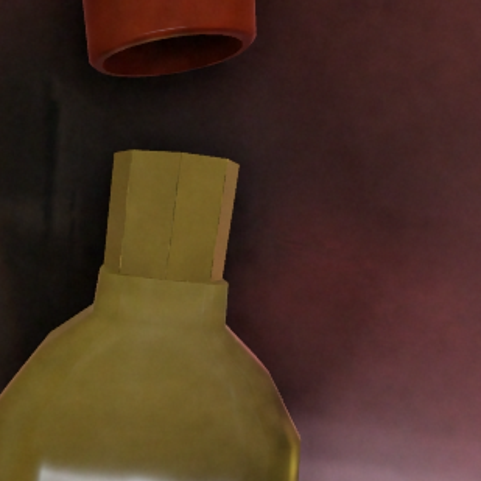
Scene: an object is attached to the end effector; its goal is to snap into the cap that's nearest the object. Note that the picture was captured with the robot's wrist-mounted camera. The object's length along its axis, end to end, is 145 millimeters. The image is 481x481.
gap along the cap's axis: 1.2 cm
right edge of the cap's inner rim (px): x=243, y=45
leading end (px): x=176, y=158

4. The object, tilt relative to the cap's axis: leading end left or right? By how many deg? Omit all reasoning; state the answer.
12° right
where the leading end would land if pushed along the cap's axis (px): x=169, y=54
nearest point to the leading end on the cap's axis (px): x=178, y=159
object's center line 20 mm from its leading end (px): x=157, y=312
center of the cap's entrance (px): x=171, y=57

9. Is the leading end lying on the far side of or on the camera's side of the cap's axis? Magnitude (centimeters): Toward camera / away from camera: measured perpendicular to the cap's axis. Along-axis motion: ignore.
0.2 cm to the camera's side
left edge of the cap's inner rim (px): x=102, y=67
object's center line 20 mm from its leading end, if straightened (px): x=187, y=312
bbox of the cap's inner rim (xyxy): [102, 34, 242, 75]
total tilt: 12°
